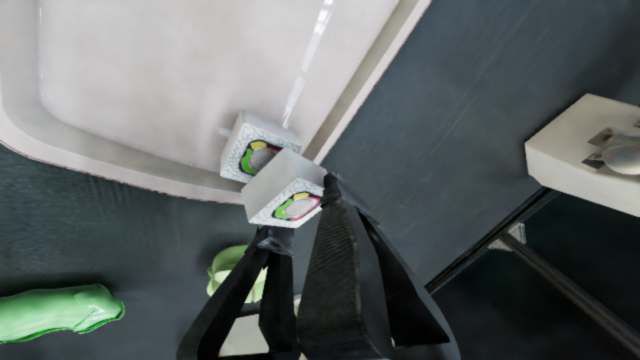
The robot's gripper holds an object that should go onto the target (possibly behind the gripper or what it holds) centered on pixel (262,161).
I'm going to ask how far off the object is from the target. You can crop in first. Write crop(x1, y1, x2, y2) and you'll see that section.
crop(190, 50, 370, 230)
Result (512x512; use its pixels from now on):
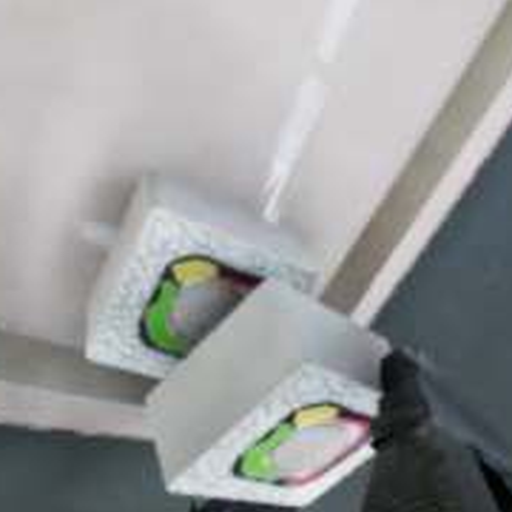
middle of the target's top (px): (207, 318)
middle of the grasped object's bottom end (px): (272, 365)
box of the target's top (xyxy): [82, 204, 325, 403]
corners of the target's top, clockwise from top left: (153, 204), (325, 277), (248, 403), (82, 361)
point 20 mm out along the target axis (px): (221, 377)
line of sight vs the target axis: 33°
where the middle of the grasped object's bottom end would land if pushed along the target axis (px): (262, 335)
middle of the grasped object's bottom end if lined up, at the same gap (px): (214, 349)
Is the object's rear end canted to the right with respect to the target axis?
yes
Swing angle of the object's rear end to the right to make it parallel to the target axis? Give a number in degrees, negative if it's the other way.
-3
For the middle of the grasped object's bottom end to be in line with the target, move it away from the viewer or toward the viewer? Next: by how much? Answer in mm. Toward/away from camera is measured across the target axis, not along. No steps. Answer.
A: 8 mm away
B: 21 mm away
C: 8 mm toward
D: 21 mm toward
C
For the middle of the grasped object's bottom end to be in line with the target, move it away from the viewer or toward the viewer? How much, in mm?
8 mm toward
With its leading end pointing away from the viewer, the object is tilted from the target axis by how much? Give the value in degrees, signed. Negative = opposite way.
-14
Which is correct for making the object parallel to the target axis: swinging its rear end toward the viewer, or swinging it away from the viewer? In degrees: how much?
14° toward
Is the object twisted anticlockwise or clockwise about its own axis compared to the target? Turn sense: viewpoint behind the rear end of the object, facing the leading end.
clockwise
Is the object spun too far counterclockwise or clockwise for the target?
Clockwise
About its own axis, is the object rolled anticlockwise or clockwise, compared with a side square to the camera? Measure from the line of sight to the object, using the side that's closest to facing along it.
anticlockwise
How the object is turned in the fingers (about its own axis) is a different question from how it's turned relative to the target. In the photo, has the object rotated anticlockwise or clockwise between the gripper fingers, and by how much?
It has rotated 5° clockwise between the fingers.
